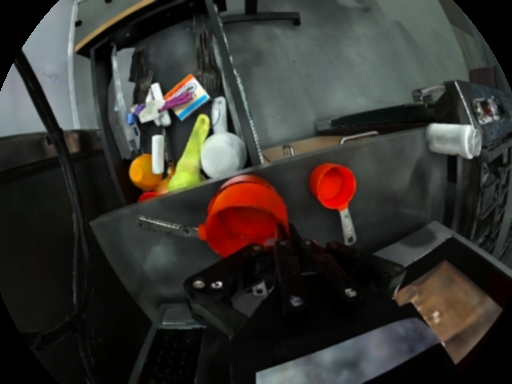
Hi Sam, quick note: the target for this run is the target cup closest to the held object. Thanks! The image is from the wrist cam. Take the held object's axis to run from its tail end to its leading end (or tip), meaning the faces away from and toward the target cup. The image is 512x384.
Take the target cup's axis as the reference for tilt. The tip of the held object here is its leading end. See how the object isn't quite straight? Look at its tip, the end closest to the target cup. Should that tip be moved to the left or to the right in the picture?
Left
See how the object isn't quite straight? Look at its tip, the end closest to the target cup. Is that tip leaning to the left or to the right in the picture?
Right
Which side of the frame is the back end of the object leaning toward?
Left
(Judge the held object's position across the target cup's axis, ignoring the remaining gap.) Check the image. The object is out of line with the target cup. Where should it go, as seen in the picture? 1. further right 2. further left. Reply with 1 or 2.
2
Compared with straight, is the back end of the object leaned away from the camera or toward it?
Away from the camera
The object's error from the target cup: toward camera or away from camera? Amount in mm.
Toward camera, 14.9 mm.
